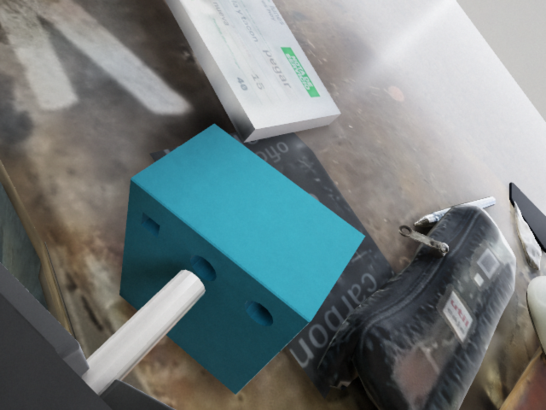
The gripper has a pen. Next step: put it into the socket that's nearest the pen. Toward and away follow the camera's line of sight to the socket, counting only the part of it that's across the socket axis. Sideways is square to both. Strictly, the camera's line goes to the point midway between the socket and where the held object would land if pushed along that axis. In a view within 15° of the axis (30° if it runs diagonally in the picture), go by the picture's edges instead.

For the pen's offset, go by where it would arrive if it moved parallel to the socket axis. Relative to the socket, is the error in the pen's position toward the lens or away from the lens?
Toward the lens
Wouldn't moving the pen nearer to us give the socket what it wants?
No
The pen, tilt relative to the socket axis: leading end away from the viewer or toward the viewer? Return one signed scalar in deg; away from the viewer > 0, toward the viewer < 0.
-1
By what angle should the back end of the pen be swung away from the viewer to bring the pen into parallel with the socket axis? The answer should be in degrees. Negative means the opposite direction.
-1
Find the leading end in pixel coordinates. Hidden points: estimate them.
(192, 282)
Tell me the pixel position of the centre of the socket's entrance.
(203, 268)
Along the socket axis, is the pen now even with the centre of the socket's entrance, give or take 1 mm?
No
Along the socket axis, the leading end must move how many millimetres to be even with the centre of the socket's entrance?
8 mm
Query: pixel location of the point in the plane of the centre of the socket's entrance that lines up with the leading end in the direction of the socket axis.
(208, 266)
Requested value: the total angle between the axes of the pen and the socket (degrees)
1
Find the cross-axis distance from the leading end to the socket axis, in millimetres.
3
